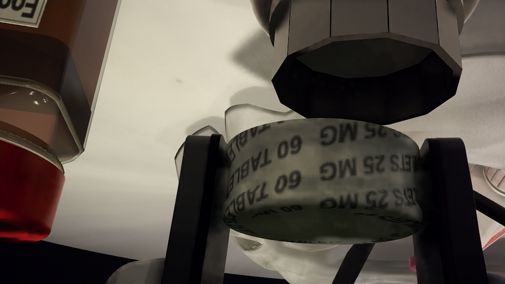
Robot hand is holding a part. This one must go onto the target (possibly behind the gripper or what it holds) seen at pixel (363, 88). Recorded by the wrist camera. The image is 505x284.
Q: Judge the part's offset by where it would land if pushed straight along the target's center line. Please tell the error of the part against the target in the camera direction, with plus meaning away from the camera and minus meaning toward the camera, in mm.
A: +14.7 mm
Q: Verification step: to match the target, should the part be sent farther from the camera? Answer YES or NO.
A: NO
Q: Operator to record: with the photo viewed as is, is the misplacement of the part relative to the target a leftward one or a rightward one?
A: Leftward
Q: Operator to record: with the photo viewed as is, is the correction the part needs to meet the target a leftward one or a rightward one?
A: Rightward
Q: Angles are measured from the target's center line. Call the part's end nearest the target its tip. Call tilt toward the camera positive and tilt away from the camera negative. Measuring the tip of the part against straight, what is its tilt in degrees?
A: +3°
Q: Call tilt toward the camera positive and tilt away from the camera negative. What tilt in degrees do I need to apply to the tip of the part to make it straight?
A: -3°
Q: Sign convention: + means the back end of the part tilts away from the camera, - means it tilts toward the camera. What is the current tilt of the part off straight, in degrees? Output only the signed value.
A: +3
